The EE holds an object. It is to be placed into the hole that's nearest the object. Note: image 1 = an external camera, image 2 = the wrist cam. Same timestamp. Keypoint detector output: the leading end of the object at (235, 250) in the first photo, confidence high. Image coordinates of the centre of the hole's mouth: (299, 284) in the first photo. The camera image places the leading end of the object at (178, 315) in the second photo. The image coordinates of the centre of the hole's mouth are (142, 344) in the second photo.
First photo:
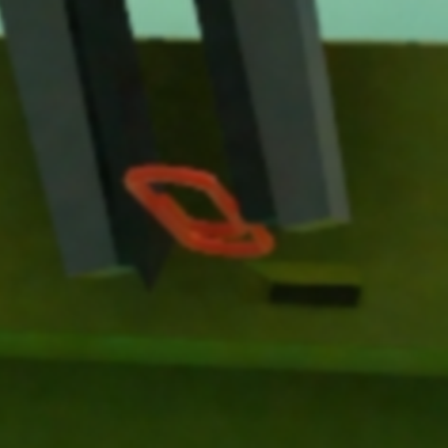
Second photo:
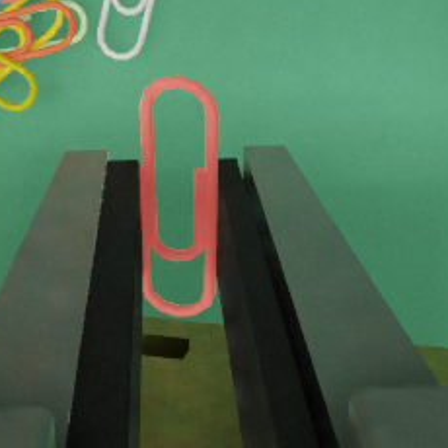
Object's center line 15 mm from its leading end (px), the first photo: (200, 210)
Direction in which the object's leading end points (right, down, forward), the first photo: [0.25, 0.31, 0.92]
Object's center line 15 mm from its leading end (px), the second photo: (175, 195)
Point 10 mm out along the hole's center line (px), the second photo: (138, 268)
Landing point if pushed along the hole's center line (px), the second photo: (179, 360)
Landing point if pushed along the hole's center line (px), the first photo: (247, 259)
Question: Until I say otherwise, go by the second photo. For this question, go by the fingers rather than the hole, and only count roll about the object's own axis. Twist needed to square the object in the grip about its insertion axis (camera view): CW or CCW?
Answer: CCW
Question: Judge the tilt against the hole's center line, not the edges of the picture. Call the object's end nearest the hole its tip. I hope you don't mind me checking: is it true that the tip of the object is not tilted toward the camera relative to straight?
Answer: Yes
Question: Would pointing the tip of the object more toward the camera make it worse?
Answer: No
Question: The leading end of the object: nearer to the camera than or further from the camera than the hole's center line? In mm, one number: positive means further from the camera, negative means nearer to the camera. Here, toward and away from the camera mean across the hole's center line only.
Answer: -3
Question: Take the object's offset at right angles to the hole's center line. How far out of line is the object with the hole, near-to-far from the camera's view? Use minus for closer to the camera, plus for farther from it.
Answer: -3 mm
